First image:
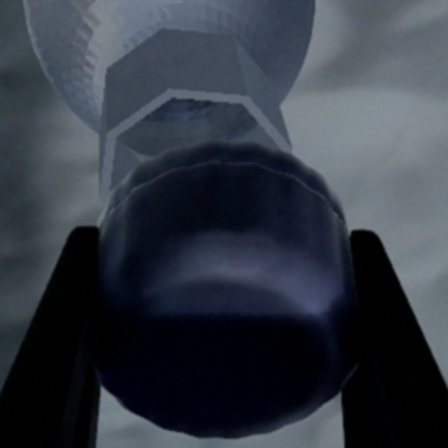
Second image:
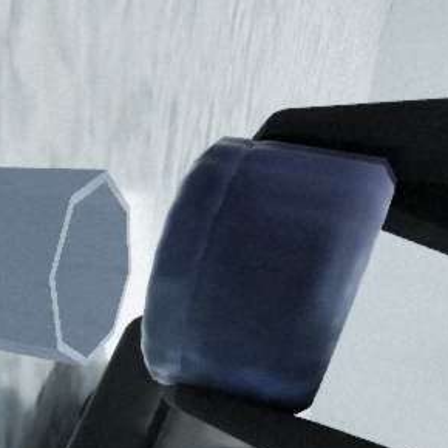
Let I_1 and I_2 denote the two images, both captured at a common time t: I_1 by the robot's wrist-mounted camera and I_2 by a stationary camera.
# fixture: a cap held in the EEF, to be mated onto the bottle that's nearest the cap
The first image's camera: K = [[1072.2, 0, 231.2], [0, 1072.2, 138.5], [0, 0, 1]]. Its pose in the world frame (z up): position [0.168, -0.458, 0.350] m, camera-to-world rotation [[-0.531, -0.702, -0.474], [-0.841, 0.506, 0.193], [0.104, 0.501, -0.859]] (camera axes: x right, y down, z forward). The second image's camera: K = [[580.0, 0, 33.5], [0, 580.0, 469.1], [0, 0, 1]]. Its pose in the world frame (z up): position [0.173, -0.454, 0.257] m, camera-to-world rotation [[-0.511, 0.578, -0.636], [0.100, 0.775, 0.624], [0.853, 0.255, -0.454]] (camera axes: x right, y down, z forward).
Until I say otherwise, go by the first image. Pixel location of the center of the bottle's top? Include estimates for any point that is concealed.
(195, 173)
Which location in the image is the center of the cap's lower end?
(222, 231)
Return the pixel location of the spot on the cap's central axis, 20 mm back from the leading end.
(224, 336)
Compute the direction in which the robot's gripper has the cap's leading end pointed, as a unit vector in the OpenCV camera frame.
[-0.02, -0.58, 0.81]
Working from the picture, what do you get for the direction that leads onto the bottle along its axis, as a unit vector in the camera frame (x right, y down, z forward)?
[-0.10, -0.50, 0.86]
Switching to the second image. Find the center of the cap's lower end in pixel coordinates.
(179, 266)
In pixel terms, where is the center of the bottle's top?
(95, 274)
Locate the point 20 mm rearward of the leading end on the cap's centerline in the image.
(319, 295)
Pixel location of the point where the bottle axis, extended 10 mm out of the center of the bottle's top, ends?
(155, 281)
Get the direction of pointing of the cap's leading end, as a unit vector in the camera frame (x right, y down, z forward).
[-0.88, -0.33, 0.35]
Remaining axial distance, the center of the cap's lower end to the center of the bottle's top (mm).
12.5 mm
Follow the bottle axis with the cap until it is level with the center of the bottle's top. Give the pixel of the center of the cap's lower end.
(103, 259)
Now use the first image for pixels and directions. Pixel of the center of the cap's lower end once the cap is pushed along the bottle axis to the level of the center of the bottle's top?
(214, 183)
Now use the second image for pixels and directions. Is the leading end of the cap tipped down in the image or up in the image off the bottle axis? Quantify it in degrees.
Up, 5.6°
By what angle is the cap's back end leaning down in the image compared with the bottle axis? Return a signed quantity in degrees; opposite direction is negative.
5.6
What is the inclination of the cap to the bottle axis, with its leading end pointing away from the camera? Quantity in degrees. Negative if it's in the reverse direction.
-4.4
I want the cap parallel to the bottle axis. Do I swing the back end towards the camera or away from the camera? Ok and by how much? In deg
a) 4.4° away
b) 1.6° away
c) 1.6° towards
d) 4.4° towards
d
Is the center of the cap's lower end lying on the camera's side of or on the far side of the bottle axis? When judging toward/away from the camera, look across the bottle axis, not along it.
Far side
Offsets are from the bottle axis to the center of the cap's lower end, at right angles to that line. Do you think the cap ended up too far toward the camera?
No
